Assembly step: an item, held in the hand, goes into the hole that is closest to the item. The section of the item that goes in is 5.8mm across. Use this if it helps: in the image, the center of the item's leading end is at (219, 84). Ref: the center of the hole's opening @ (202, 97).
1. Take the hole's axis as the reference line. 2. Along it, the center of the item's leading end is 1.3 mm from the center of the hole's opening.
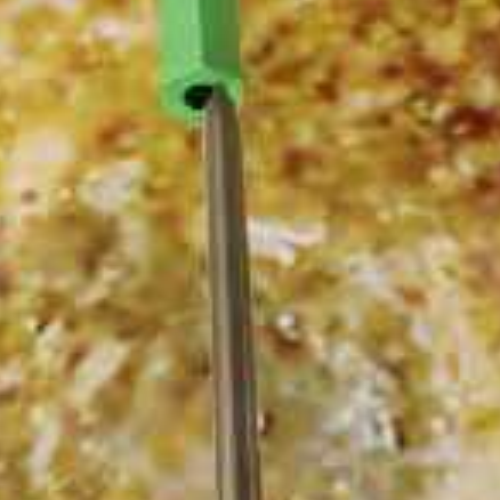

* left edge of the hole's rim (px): (182, 98)
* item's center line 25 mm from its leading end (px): (224, 184)
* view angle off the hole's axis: 41 degrees
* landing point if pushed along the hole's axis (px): (219, 79)
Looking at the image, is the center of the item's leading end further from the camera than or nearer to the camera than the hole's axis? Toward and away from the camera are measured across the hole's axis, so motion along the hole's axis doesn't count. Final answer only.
nearer
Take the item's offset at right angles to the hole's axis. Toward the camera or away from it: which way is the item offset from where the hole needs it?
Toward
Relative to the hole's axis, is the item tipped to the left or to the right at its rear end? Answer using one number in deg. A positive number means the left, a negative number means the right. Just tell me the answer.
1
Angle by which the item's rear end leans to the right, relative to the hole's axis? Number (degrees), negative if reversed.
-1
